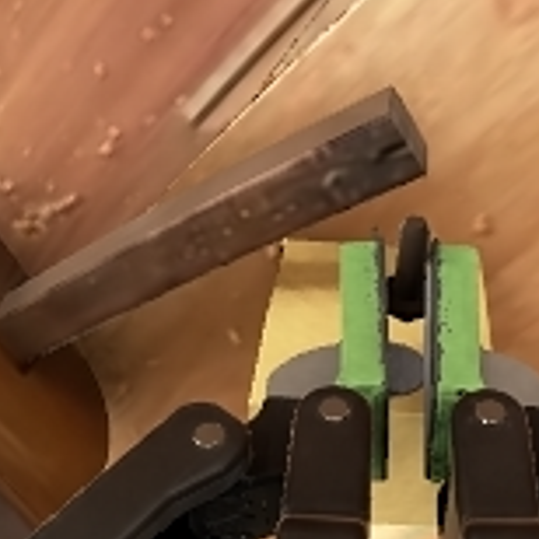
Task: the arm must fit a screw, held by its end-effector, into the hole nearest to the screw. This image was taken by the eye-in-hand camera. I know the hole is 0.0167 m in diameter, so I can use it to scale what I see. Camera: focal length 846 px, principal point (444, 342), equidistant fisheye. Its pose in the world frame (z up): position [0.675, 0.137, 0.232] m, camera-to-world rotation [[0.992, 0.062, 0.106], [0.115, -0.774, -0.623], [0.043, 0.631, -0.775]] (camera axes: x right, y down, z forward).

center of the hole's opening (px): (387, 368)
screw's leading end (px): (406, 308)
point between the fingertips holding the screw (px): (407, 282)
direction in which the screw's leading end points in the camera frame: [-0.11, 0.66, 0.75]
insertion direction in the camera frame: [-0.11, 0.77, 0.62]
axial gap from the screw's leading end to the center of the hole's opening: 19.7 mm
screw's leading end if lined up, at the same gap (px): (394, 294)
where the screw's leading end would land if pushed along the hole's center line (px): (398, 382)
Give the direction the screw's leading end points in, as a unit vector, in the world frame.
[0.01, -0.99, -0.17]
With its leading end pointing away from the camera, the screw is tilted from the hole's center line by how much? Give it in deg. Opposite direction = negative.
9.7
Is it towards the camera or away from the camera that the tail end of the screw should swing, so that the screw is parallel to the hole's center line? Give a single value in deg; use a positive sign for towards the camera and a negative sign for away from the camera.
-9.7
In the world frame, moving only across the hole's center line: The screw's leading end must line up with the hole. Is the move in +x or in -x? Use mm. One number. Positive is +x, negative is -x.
-2.4
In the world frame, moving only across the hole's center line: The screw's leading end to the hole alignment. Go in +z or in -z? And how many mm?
4.5 mm -z
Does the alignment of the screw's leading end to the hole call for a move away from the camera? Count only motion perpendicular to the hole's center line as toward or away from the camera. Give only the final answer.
yes
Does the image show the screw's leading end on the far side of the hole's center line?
no
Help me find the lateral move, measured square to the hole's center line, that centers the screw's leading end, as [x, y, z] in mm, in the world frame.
[-2.4, 0.0, -4.5]
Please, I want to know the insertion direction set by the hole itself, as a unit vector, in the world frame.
[0.00, -1.00, 0.00]
